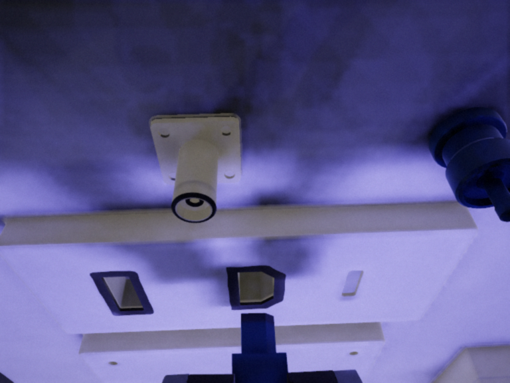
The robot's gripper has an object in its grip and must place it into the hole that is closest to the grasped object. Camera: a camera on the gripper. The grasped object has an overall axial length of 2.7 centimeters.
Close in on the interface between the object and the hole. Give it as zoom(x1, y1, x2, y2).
zoom(160, 213, 330, 383)
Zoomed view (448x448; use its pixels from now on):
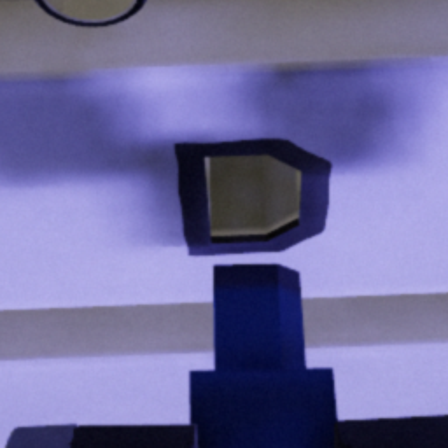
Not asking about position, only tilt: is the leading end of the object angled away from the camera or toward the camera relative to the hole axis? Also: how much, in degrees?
Toward, 2.9 degrees
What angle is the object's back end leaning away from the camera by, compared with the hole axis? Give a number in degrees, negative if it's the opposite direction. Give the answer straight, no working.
2.9
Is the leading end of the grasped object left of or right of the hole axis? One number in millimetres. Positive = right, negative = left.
0
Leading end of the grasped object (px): (258, 297)
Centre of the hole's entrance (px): (253, 201)
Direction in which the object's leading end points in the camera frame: [-0.03, -0.77, 0.64]
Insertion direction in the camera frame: [-0.04, -0.73, 0.68]
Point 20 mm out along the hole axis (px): (262, 392)
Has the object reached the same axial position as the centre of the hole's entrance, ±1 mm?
No
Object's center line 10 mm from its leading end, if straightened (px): (262, 400)
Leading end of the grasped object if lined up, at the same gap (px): (258, 298)
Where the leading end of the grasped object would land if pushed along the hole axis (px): (253, 200)
